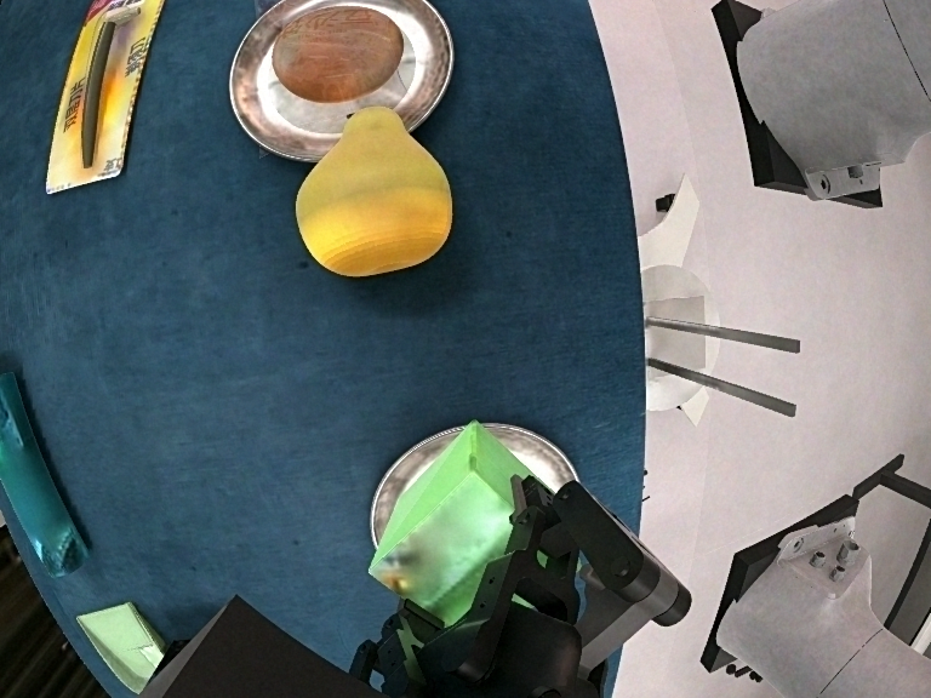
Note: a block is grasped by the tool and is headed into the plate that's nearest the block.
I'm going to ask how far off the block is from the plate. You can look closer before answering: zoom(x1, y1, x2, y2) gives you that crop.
zoom(240, 268, 670, 698)
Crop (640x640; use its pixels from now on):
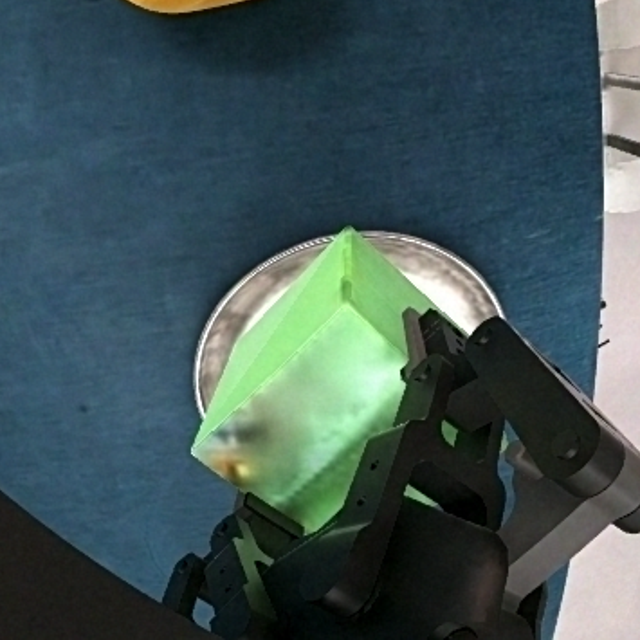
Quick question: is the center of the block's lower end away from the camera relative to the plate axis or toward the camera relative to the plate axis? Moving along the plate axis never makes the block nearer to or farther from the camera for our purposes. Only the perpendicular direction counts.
toward
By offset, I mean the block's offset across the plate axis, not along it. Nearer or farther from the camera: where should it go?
farther
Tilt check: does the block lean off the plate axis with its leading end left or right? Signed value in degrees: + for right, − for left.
8
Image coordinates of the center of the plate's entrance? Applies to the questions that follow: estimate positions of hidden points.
(358, 383)
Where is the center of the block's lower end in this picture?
(354, 343)
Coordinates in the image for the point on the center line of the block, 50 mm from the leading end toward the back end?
(356, 418)
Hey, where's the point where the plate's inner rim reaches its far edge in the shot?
(392, 488)
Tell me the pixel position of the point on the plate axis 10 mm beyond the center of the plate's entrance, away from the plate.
(362, 396)
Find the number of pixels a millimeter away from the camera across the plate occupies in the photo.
1.9
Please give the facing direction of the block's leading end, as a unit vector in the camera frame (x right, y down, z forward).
[0.01, -0.15, 0.99]
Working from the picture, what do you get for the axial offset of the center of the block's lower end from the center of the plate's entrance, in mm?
16 mm
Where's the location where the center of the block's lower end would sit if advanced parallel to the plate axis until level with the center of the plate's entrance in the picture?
(348, 324)
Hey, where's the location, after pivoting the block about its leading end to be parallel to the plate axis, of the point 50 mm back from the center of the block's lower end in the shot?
(379, 417)
